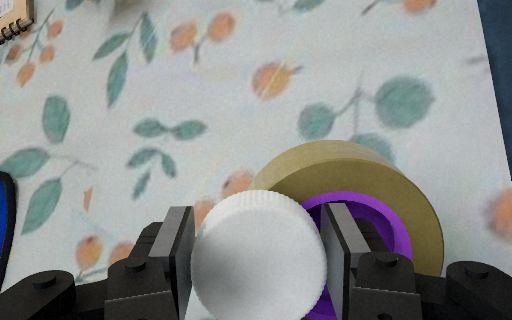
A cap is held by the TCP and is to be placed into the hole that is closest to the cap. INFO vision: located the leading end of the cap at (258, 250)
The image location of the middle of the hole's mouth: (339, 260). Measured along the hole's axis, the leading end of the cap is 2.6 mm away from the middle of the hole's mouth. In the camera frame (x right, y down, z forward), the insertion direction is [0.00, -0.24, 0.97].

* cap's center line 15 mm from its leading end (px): (258, 269)
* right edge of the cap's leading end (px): (320, 238)
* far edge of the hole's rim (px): (349, 315)
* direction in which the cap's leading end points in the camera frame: [-0.01, -0.19, 0.98]
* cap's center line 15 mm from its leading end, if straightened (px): (258, 271)
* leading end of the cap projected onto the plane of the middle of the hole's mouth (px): (258, 247)
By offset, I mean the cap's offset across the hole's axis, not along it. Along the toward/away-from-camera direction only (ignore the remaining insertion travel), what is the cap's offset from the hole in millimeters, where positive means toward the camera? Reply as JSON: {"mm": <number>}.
{"mm": 9.8}
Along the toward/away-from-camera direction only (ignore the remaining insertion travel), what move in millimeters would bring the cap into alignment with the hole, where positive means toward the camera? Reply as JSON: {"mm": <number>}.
{"mm": -9.8}
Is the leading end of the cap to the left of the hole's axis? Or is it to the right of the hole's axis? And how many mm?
left, 25.5 mm
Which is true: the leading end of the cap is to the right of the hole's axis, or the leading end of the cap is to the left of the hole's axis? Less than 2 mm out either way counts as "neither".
left
